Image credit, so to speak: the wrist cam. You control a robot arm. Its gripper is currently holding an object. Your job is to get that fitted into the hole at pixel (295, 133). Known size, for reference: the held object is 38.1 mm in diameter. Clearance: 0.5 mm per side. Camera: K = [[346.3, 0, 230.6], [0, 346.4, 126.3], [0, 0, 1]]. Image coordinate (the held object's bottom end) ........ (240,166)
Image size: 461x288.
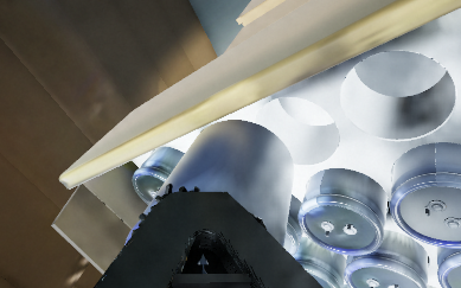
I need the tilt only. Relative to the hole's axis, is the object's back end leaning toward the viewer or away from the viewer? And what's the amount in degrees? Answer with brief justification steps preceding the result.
If it were straight, the object would be seen about 50° from end-on
It's seen about 35° from end-on
Its back end leans 50 - 35 = 15° toward the viewer, so its leading end points away from the viewer
=> toward, 15°

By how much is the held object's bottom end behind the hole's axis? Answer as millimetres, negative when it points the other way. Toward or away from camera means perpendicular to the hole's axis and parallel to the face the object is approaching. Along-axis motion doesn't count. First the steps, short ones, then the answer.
Leading end at (240,166), hole at (295,133)
Gap along the axis ≈ 42.4 mm
Pushed straight in, it lands at (276,103)
Its miss has a component of 19.7 px toward the viewer
Scale that way ≈ 1.7 px/mm
Offset = 19.7 / 1.7 = 11.6 mm
=> -11.6

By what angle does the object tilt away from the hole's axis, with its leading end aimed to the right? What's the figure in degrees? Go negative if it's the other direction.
-5

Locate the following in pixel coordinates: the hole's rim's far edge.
(280,160)

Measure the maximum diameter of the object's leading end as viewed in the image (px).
106 px

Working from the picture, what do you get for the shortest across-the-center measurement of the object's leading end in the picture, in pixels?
87 px

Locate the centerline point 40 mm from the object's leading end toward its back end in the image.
(207,248)

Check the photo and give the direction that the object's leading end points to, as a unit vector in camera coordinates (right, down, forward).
[0.24, -0.44, 0.86]

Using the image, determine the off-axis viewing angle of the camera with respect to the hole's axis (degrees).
41°
